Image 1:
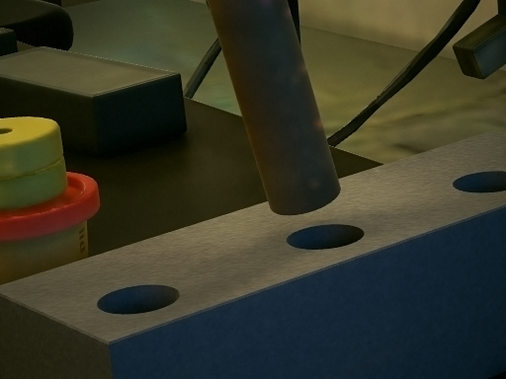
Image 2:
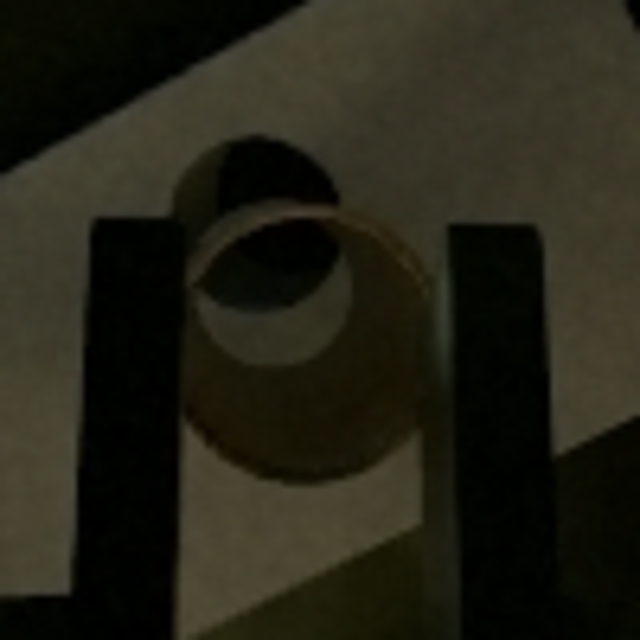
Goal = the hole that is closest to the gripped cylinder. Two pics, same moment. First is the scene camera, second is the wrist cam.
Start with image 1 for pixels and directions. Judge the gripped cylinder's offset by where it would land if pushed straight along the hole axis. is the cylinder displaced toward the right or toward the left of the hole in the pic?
toward the left
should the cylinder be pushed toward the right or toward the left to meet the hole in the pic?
toward the right
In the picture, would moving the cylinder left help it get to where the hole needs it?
No
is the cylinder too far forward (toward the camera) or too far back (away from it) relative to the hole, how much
too far back, 6.0 mm
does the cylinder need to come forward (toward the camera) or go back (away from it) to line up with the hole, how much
forward, 6.0 mm
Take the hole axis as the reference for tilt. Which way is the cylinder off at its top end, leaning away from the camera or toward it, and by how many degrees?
Toward the camera, 8°
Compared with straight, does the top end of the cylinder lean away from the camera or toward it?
toward
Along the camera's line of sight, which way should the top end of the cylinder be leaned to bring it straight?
Away from the camera
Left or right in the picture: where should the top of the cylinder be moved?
Right
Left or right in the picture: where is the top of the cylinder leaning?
Left
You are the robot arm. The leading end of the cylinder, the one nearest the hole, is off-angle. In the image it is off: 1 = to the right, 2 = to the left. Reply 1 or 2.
1
